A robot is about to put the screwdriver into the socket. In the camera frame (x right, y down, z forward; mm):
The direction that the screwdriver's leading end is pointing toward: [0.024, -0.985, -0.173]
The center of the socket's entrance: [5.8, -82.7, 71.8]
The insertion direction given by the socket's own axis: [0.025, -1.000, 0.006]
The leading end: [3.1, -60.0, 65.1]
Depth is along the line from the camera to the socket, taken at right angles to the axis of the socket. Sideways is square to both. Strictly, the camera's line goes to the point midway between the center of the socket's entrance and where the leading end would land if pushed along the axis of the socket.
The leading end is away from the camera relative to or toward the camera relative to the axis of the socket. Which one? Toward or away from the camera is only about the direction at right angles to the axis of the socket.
toward

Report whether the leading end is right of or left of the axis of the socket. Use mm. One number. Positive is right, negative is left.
-1.9

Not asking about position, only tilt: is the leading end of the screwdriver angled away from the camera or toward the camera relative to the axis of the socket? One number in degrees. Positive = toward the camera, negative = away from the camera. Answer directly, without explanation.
10

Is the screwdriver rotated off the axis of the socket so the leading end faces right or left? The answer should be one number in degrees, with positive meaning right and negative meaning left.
0
